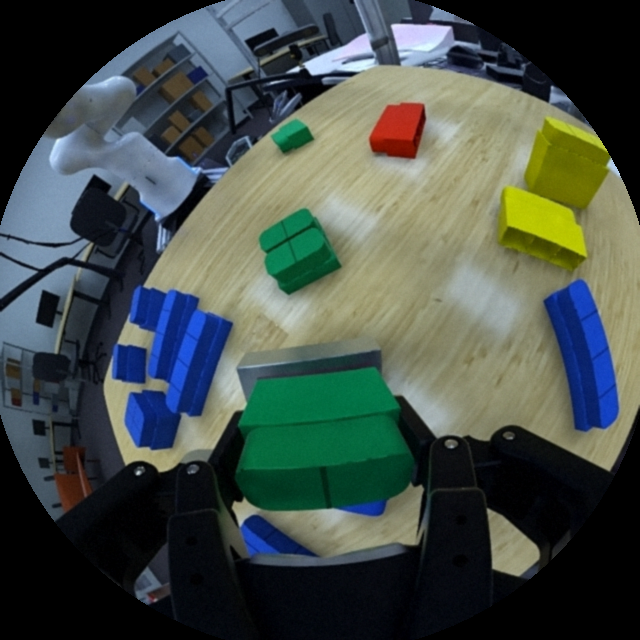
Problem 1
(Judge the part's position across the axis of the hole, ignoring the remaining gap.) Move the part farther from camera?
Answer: Yes
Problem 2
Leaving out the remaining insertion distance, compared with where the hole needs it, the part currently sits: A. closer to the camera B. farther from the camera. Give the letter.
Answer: A
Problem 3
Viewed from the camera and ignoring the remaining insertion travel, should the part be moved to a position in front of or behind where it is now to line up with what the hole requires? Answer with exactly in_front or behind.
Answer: behind
